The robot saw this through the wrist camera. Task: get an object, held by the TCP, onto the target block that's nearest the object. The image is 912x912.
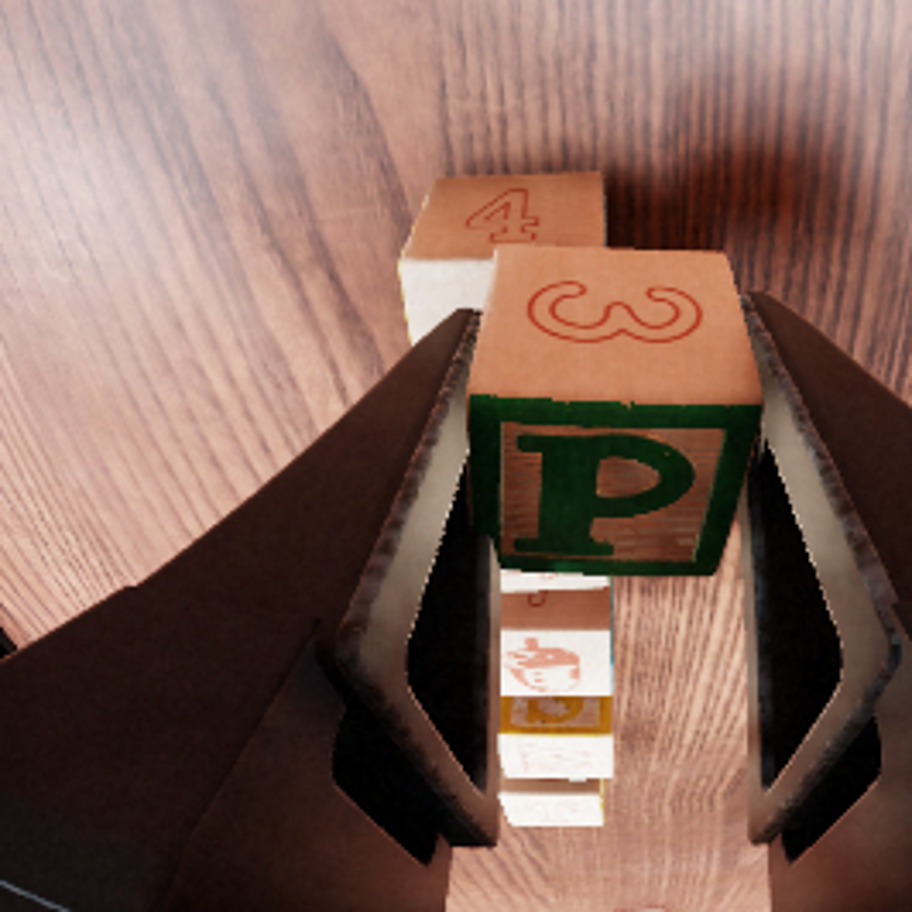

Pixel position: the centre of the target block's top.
(507, 346)
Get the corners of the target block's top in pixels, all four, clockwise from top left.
(394, 261), (606, 256), (609, 419), (421, 419)
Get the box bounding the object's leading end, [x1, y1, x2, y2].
[494, 238, 727, 419]
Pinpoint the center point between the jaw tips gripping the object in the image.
(608, 351)
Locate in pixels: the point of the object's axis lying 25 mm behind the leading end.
(605, 470)
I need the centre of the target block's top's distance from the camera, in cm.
12.2 cm
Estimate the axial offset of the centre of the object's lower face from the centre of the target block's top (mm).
6.7 mm
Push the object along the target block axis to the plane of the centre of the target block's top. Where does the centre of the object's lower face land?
(603, 310)
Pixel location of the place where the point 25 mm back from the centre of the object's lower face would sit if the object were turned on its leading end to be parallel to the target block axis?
(605, 466)
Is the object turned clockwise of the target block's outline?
Yes.
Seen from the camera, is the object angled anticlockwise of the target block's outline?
No
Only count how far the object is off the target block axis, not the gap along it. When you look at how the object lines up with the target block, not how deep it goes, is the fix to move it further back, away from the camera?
Yes
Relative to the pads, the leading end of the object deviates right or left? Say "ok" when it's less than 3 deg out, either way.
ok
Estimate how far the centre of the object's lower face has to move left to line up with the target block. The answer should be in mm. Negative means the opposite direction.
13.6
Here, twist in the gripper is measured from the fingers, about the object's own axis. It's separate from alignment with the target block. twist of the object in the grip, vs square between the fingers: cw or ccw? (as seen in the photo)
cw
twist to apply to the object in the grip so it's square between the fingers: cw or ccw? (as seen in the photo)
ccw
